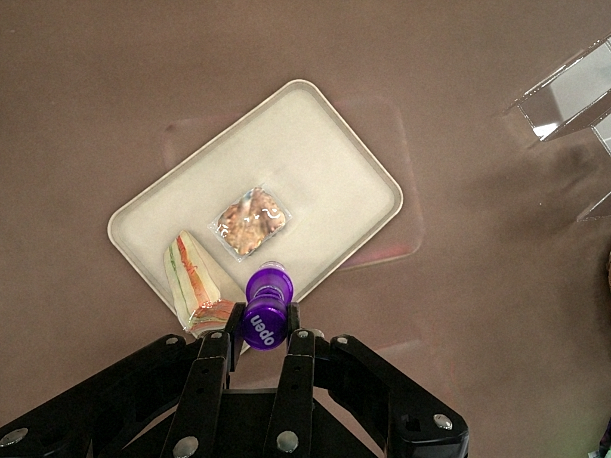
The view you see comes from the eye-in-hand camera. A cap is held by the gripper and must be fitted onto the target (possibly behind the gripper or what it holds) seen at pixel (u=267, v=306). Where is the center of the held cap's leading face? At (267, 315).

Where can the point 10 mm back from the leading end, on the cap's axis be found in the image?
(265, 323)
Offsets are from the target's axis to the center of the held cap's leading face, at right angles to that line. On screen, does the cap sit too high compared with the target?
Yes
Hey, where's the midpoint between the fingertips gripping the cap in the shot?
(267, 317)
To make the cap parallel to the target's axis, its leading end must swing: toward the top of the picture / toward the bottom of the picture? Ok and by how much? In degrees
down, 11°
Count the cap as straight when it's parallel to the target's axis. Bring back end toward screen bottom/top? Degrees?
Toward screen top, 11°
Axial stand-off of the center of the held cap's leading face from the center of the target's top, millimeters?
Hard to tell from nearly end-on: about 18 to 39 mm. A side view would settle it.
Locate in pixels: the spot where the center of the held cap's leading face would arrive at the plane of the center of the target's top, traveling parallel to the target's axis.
(268, 303)
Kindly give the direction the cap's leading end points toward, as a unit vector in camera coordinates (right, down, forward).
[-0.07, -0.13, 0.99]
